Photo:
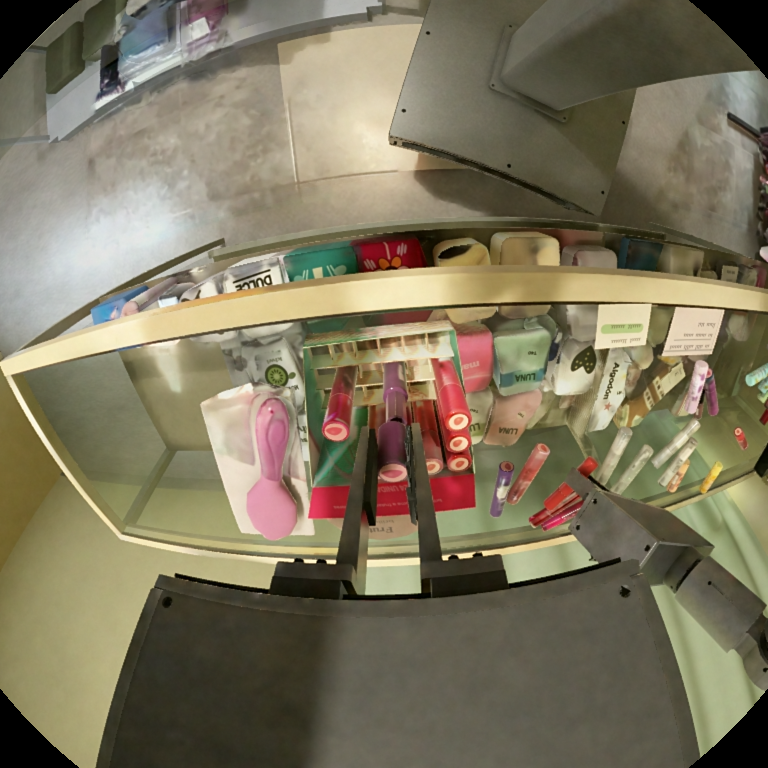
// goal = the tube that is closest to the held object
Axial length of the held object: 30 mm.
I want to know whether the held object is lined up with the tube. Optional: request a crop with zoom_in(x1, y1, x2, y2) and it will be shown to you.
zoom_in(340, 380, 440, 480)
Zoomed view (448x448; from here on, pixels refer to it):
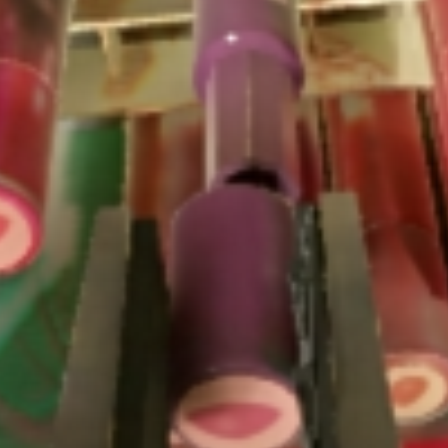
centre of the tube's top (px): [253, 195]
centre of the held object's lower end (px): [237, 232]
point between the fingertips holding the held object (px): [233, 271]
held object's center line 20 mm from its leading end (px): [238, 349]
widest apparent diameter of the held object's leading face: 135 px
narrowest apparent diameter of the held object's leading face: 97 px
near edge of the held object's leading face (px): [235, 182]
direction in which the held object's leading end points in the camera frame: [0.01, -0.58, 0.82]
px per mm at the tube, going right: 7.4
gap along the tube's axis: 14.2 mm
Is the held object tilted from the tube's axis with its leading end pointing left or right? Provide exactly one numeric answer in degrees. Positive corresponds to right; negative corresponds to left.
+1
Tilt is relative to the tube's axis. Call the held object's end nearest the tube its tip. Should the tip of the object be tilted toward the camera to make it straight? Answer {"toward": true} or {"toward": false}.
{"toward": false}
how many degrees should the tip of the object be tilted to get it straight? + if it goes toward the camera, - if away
-2°
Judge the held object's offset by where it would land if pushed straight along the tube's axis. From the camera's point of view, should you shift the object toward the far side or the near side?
The far side
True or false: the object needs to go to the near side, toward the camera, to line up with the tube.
False
